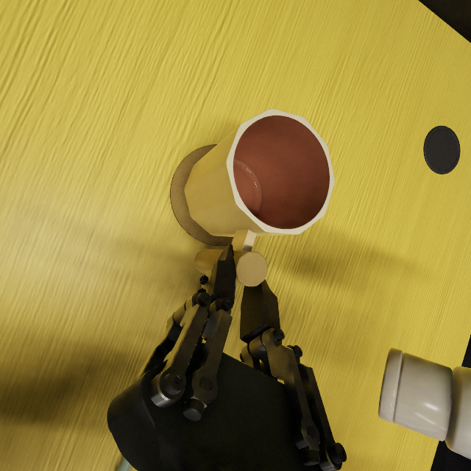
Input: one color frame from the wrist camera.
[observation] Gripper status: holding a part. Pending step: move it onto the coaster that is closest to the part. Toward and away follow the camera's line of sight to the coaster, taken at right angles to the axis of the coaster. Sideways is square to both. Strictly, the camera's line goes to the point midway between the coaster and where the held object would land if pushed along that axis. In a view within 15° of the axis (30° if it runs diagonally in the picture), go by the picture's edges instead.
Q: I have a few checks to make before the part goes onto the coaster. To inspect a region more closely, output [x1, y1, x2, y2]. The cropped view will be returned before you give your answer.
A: [130, 100, 330, 300]
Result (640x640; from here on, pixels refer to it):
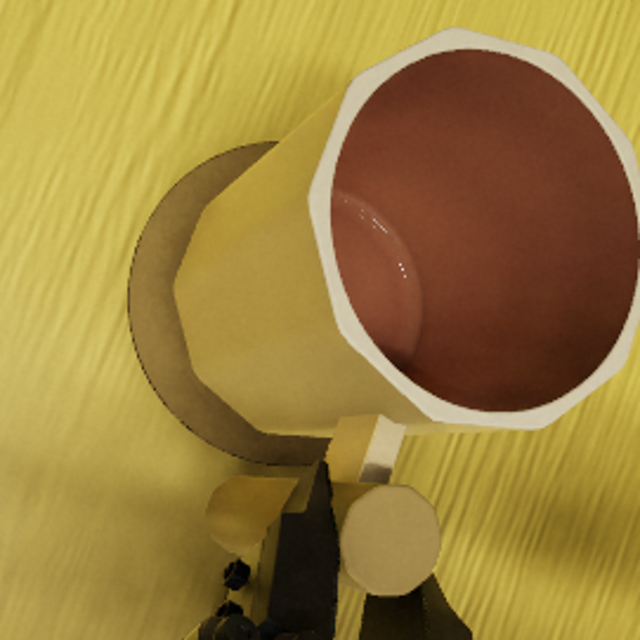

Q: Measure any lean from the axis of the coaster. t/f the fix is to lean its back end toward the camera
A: true

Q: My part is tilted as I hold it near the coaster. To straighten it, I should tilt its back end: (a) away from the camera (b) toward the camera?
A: b

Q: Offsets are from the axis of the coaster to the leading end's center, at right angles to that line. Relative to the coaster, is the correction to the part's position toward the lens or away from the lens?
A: Toward the lens

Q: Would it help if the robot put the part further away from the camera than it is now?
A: No

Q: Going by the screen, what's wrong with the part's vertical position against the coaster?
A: It's low

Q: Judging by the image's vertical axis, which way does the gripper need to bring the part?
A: Up

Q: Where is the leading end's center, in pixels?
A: [307, 304]

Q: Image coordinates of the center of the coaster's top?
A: [293, 305]

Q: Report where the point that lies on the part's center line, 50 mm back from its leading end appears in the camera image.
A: [381, 276]

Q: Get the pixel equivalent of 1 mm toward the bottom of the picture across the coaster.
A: 3.2

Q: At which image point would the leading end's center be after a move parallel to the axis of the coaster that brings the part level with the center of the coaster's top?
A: [300, 307]
